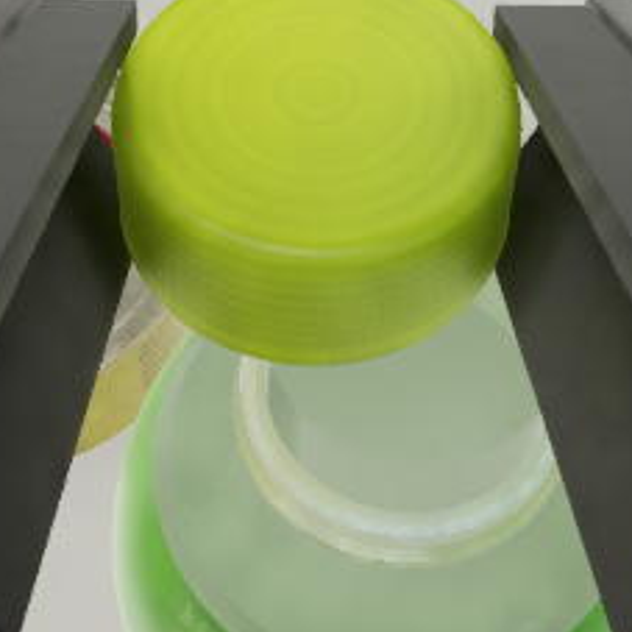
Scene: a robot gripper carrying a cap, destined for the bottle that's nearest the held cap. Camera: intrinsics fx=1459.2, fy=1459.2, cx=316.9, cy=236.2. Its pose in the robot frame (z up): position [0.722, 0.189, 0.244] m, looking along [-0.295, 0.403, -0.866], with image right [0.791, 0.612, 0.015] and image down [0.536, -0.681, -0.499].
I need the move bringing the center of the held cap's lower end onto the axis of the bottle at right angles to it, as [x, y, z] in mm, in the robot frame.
[10.0, 1.2, 0.0]

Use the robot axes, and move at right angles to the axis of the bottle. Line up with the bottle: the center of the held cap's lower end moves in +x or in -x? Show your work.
Move right ≈ 9.1 mm, along [0.85, 0.53, 0.00]
Move away from the camera ≈ -4.3 mm, along [-0.53, 0.85, 0.00]
x: 9.1 × 0.85 + -4.3 × -0.53 = 10.0 mm
Answer: +x

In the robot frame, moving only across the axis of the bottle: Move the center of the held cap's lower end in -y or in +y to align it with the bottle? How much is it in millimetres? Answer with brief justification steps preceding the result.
Move right ≈ 9.1 mm, along [0.85, 0.53, 0.00]
Move away from the camera ≈ -4.3 mm, along [-0.53, 0.85, 0.00]
y: 9.1 × 0.53 + -4.3 × 0.85 = 1.2 mm
Answer: +y, 1.2 mm

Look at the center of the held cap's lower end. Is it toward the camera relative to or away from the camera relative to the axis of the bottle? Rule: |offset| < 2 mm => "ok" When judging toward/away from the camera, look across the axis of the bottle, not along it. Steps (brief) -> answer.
Lower end at [314, 199], bottle at [416, 319]
Gap along the axis ≈ 10.9 mm
Pushed straight on, it lands at [313, 265]
Its miss has a component of 44.6 px away from the camera
Scale that way ≈ 10.45 px/mm
Offset = 44.6 / 10.45 = 4.3 mm
Answer: Away

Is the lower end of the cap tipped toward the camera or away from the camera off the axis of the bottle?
Toward

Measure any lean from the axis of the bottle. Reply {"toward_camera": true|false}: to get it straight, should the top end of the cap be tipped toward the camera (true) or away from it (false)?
{"toward_camera": true}

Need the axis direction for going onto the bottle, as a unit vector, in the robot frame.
[0.00, 0.00, -1.00]
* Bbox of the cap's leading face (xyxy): [121, 55, 508, 365]
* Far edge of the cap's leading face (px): [332, 55]
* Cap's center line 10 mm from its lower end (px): [316, 117]
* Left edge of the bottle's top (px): [263, 305]
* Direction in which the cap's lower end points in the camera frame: [-0.01, 0.57, 0.82]
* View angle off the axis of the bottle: 27°
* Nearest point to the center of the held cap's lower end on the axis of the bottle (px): [426, 256]
